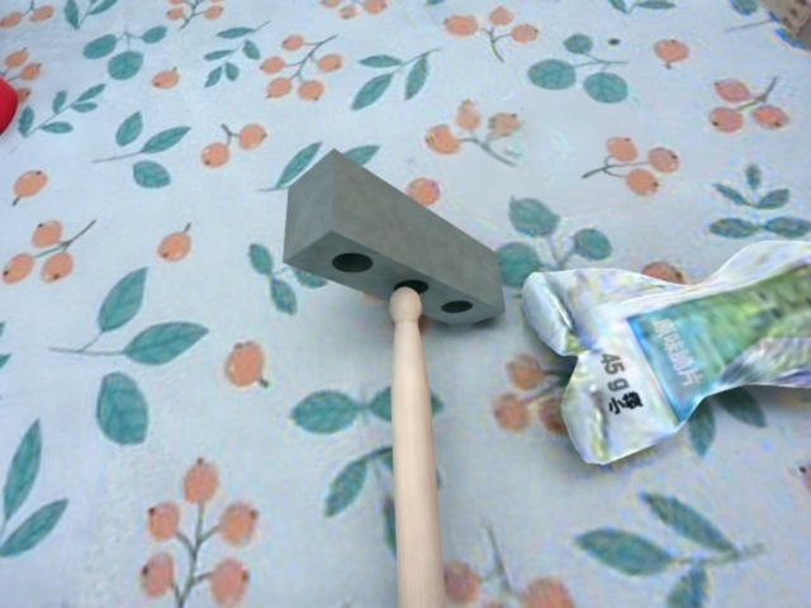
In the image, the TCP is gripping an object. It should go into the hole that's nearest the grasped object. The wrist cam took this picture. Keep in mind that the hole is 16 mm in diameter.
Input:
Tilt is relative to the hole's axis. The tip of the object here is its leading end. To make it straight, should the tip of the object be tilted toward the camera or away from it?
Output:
The tip should be tilted 6° away from the camera.

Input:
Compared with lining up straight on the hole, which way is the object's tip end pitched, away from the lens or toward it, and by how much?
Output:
Toward the lens, 6°

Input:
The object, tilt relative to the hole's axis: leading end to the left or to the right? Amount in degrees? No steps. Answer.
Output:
0°

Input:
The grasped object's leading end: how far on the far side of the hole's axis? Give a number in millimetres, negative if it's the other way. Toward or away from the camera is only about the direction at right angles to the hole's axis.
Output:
-6.3

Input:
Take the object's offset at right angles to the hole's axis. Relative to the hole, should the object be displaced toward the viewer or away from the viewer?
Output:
Away from the viewer
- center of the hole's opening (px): (411, 287)
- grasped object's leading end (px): (404, 287)
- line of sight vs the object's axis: 70°
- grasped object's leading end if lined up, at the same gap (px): (411, 293)
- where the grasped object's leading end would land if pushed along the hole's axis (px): (404, 282)
